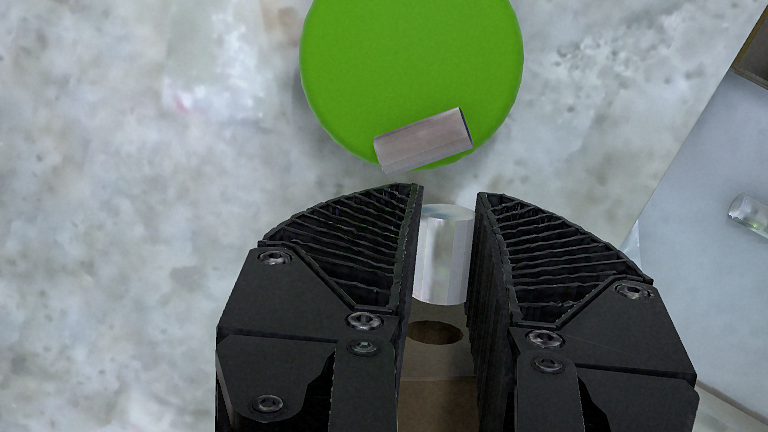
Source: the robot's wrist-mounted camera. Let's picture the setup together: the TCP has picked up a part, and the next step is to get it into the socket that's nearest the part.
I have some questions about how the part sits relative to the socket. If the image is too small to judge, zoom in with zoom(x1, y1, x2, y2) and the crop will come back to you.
zoom(320, 160, 530, 370)
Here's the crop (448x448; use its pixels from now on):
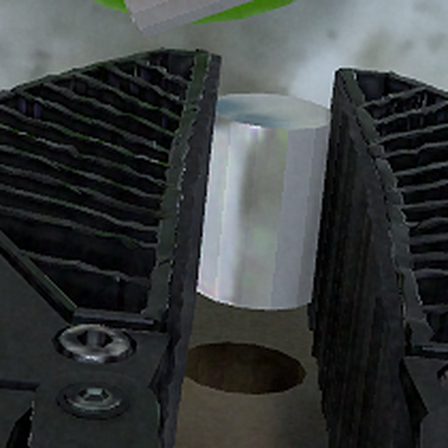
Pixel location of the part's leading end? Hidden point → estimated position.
[254, 289]
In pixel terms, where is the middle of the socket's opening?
[241, 367]
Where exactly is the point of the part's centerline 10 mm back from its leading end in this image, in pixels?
[263, 196]
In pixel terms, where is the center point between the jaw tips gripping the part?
[264, 180]
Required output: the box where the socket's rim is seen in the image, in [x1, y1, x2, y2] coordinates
[176, 341, 306, 394]
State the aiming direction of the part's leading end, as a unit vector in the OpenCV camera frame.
[-0.08, 0.96, 0.27]
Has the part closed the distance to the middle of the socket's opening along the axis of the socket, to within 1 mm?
No
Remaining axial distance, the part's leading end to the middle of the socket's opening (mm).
10 mm
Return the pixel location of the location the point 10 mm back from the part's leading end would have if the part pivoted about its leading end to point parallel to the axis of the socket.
[262, 196]
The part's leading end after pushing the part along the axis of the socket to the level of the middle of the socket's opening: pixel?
[245, 376]
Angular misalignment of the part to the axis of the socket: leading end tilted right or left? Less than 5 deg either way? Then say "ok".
ok
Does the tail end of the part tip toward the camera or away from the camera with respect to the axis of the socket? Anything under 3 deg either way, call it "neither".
neither
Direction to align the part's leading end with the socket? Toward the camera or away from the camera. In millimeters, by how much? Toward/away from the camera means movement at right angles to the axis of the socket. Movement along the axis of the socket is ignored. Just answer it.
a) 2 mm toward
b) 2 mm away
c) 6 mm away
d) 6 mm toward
b
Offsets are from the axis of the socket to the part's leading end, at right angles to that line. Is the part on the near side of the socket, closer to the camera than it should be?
Yes
